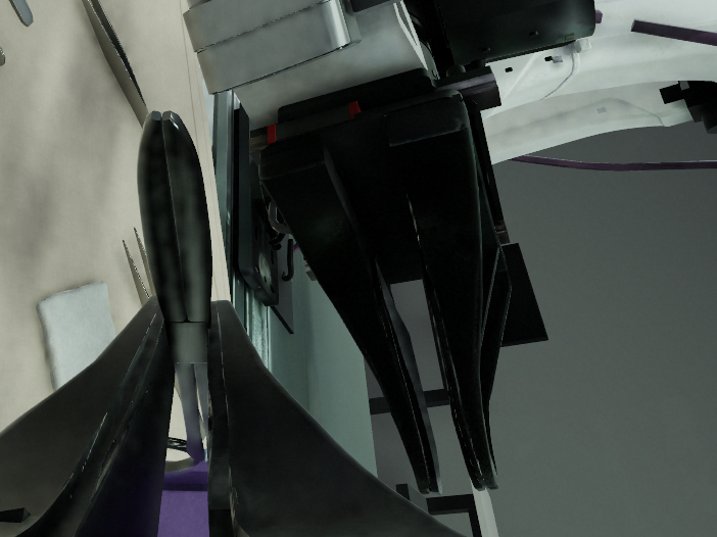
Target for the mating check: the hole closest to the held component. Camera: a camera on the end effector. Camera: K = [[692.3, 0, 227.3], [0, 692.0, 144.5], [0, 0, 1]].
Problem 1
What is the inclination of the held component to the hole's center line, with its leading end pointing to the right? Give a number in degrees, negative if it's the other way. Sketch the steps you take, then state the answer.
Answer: Leading end at (207, 468)
50 mm back along its center line: (201, 416)
If it were straight, that would be at (205, 403)
The difference has a component of 5.0 px to the left
At about 4.11 px/mm, that's 5.0 / 4.11 = 1.2 mm
Its tail end leans asin(1.2 / 50) = 1° that way, so its leading end points to the right
=> +1
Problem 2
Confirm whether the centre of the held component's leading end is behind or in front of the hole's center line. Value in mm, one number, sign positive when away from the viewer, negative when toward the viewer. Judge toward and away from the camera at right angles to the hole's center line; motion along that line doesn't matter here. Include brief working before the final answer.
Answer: Leading end at (207, 468), hole at (207, 481)
Gap along the axis ≈ 28.5 mm
Pushed straight in, it lands at (208, 496)
Its miss has a component of 15.2 px toward the viewer
Scale that way ≈ 3.24 px/mm
Offset = 15.2 / 3.24 = 4.7 mm
=> -4.7
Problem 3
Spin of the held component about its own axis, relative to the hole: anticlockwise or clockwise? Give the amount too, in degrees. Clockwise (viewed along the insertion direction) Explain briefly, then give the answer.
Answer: Across its leading end, its midline runs from (136, 469) to (278, 468)
Matched to the hole, that would run from (136, 467) to (278, 470)
So it's rolled about 1° anticlockwise
=> 1 deg anticlockwise
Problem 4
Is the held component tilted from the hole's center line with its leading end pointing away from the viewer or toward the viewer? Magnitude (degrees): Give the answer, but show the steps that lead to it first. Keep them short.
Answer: If it were straight, the held component would be seen about 17° from end-on
It's seen about 14° from end-on
Its tail end leans 17 - 14 = 3° toward the viewer, so its leading end points away from the viewer
=> 3 deg away
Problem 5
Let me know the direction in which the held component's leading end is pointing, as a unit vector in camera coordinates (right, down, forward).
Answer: [0.01, 0.62, 0.78]
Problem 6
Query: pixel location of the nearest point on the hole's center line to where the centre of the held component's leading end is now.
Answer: (206, 452)
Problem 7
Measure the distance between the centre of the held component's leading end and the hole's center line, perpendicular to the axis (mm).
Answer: 4.7
